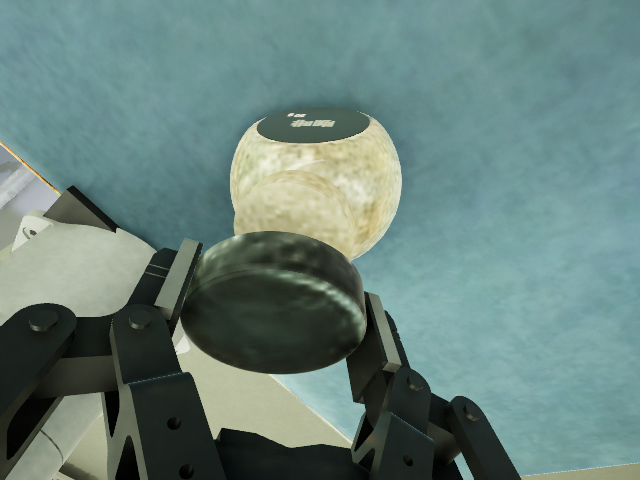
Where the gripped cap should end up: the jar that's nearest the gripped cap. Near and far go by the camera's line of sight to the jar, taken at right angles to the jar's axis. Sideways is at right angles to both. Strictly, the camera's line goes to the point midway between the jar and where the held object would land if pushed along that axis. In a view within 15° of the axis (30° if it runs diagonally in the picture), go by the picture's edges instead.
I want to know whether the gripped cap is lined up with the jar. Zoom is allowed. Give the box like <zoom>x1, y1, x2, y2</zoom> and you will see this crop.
<zoom>110, 140, 380, 410</zoom>
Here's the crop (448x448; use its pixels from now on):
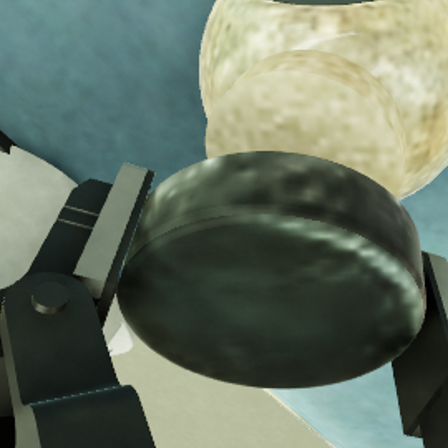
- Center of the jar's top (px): [301, 163]
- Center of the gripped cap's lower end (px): [279, 255]
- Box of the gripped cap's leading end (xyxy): [135, 150, 420, 332]
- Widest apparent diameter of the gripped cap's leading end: 286 px
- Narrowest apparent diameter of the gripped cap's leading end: 182 px
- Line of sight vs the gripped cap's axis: 51.5 degrees
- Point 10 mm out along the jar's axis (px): [292, 184]
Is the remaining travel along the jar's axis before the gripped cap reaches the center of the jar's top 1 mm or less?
No
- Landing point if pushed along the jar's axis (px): [311, 177]
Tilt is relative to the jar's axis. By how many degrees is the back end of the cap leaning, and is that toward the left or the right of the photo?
12.7°, toward the right.
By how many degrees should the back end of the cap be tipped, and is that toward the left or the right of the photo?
12.7°, toward the left.
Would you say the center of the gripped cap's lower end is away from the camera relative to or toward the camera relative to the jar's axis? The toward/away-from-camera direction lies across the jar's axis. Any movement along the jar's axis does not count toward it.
Away
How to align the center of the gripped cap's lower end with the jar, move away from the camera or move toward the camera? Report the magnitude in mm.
3.2 mm toward
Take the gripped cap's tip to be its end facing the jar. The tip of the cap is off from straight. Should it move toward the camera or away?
away
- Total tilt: 13.3 degrees
